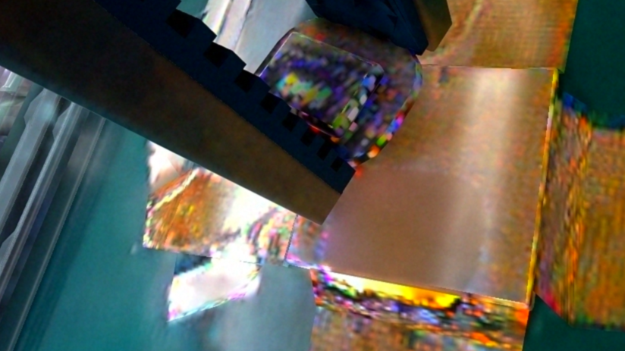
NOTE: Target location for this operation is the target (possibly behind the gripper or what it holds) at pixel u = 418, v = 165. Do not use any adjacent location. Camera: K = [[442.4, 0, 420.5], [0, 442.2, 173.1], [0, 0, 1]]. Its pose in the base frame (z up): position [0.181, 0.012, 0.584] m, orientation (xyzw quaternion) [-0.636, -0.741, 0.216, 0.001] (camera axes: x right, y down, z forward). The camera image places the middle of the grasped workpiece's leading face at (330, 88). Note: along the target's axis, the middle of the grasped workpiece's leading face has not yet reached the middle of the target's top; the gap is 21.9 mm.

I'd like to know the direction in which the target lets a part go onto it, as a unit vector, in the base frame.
[0.00, 0.00, -1.00]

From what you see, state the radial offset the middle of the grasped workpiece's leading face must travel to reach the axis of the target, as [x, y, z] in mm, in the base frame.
[4.2, 9.1, 0.0]

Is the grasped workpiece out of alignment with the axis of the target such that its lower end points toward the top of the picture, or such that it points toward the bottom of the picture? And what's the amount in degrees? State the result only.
3 degrees down

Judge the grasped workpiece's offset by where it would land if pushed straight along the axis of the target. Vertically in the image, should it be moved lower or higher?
Lower

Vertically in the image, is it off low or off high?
High

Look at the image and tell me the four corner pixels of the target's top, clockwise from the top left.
(336, 60), (561, 63), (532, 313), (278, 264)

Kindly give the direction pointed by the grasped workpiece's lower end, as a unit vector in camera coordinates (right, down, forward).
[0.27, 0.38, 0.89]

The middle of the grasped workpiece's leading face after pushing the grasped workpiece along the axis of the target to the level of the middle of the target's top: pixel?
(379, 142)

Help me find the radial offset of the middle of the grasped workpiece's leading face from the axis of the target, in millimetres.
10.0
